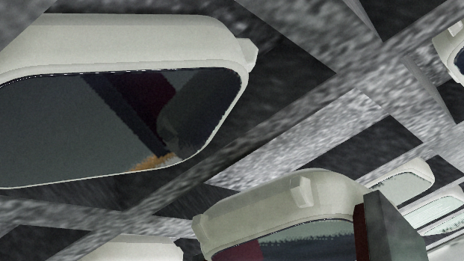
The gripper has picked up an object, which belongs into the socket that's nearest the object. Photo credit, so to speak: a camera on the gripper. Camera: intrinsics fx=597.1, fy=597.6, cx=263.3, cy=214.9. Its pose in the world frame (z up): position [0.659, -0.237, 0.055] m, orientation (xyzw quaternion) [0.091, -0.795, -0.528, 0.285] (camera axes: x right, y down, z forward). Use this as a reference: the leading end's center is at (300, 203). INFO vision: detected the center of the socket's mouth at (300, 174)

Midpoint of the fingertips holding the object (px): (305, 251)
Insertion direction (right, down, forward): [-0.36, -0.89, 0.28]
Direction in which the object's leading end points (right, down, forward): [-0.16, -0.94, 0.31]
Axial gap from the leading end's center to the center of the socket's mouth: 11.0 mm
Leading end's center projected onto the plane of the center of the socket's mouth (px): (284, 164)

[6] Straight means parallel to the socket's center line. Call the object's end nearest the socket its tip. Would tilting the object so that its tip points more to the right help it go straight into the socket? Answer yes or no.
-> no

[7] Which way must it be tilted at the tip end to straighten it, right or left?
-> left

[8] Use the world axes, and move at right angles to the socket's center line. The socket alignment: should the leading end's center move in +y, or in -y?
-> +y

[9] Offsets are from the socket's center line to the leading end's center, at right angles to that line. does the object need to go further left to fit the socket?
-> no

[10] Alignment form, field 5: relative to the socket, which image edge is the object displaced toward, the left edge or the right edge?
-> Left edge

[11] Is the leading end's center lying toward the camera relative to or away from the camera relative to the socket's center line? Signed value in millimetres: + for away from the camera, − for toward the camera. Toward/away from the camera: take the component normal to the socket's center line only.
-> -12.3

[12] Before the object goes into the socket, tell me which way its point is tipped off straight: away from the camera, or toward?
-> Away

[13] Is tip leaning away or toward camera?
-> away

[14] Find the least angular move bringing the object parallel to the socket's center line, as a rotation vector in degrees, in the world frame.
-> [5, -11, 0]

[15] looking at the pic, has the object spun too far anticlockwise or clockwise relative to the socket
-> anticlockwise

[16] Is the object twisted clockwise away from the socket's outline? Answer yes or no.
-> No

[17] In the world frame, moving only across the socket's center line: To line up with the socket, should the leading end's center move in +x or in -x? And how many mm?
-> -x, 10.0 mm

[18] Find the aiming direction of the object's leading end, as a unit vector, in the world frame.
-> [-0.19, -0.08, -0.98]

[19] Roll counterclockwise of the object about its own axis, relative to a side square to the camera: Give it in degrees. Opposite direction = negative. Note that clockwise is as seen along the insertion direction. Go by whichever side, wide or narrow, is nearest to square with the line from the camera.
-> 27
